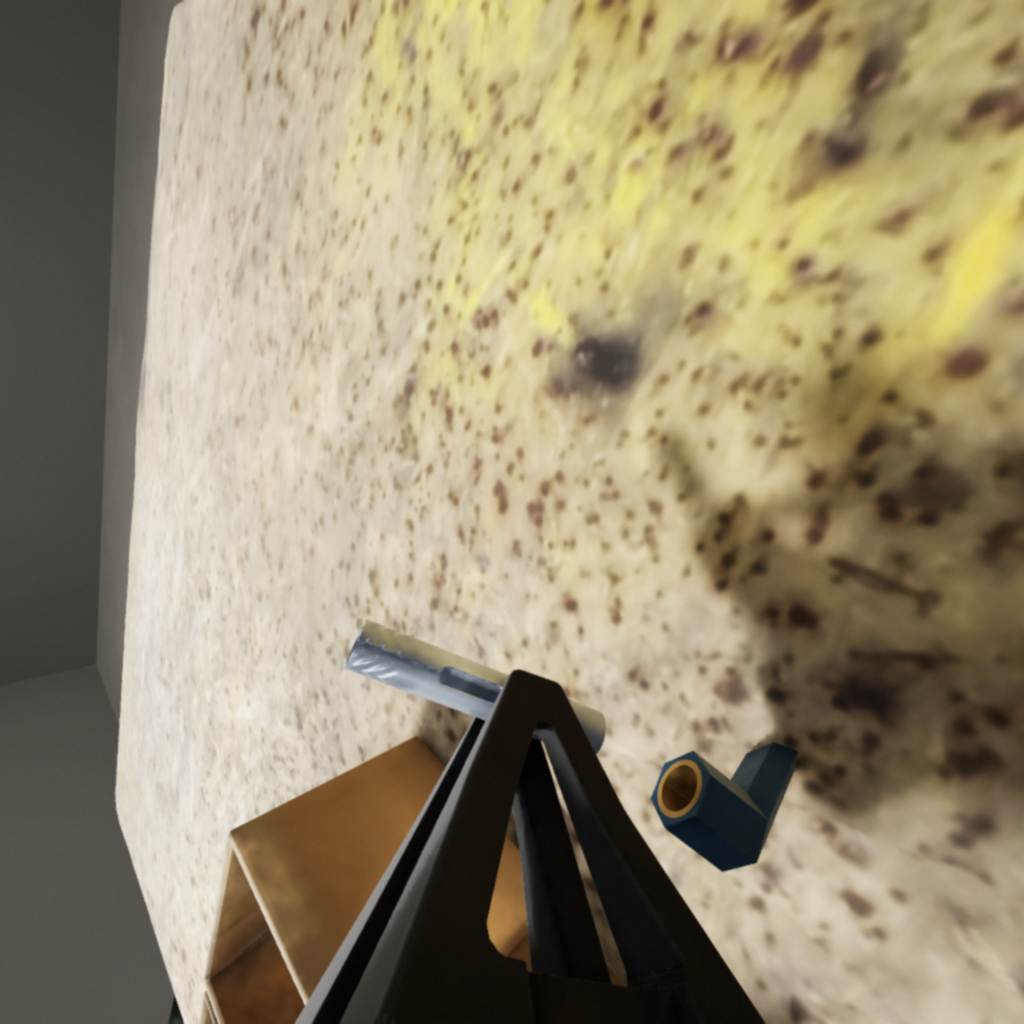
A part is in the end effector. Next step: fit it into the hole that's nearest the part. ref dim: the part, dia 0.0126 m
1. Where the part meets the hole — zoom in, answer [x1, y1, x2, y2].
[410, 520, 760, 870]
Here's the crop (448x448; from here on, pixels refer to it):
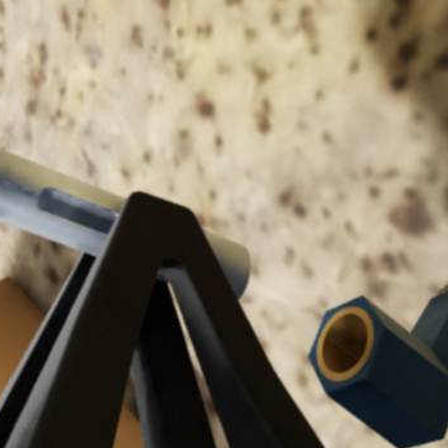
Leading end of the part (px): [234, 274]
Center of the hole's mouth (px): [344, 342]
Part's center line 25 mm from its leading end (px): [133, 235]
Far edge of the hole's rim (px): [327, 330]
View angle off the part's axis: 60 deg
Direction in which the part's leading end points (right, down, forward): [0.88, 0.42, 0.22]
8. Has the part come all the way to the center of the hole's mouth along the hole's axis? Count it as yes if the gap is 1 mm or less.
No
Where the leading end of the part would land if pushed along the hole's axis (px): [336, 352]
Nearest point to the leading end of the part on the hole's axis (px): [242, 263]
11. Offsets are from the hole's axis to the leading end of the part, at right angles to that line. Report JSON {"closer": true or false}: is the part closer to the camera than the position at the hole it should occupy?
{"closer": false}
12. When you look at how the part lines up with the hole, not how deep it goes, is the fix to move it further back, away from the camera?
No
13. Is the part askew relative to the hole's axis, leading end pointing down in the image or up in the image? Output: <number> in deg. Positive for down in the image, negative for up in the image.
-14
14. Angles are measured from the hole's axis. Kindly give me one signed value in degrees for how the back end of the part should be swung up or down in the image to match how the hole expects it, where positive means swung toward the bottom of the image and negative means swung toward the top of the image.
-14°
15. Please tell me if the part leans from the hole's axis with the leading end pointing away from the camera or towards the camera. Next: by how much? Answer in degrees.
3 deg away
